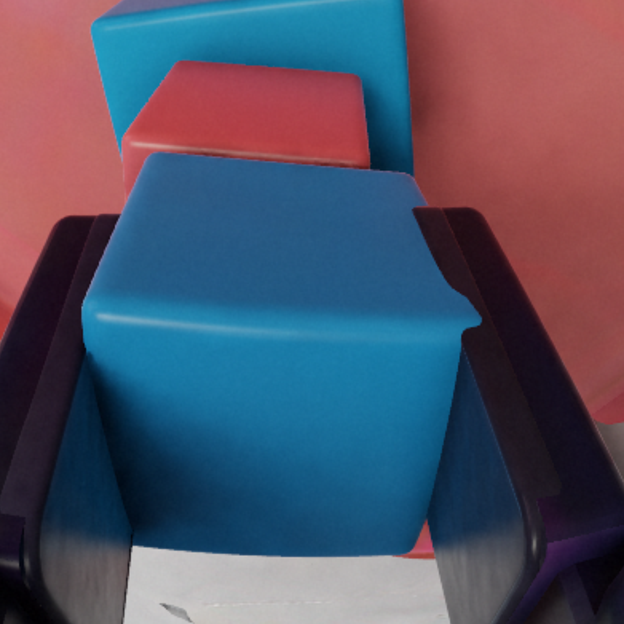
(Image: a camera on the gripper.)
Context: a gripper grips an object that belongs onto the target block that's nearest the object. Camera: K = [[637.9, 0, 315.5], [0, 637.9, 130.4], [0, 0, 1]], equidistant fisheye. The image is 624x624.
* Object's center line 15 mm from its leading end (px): (272, 356)
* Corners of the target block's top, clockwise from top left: (117, 135), (373, 158), (345, 348), (134, 326)
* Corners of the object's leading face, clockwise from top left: (147, 145), (415, 169), (372, 373), (146, 359)
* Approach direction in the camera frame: [0.03, -0.41, 0.91]
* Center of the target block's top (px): (239, 253)
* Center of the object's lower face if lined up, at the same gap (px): (234, 275)
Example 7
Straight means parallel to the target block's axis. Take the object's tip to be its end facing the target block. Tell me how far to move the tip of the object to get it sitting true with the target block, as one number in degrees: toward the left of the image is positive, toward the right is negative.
-5°
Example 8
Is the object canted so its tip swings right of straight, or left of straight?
Left
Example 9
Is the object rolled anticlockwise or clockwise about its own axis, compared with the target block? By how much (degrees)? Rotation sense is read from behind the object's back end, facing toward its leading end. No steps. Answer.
2° clockwise
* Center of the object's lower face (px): (270, 274)
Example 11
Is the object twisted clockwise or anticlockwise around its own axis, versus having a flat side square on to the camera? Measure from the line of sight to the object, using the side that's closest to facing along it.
Clockwise
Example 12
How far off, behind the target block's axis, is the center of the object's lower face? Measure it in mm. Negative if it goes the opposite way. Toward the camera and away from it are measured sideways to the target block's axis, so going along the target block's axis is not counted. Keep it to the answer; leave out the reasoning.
-1.1
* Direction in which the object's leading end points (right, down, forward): [-0.07, -0.33, 0.94]
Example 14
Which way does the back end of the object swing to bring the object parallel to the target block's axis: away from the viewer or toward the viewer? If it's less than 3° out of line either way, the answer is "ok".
Away
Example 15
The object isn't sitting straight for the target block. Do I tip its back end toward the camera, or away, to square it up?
Away
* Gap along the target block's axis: 4.5 mm
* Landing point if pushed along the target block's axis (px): (273, 251)
